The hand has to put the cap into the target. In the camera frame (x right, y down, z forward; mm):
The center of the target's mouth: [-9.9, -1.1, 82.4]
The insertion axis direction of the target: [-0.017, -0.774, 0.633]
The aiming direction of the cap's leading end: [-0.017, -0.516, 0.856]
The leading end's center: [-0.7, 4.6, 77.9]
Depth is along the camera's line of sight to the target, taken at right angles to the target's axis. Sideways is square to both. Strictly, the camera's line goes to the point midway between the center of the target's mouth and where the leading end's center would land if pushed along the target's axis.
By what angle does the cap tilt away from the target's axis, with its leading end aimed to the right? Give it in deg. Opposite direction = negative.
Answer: 1
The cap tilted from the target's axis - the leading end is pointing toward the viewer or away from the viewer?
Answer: Away
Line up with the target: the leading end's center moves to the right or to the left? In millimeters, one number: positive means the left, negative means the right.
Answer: 9
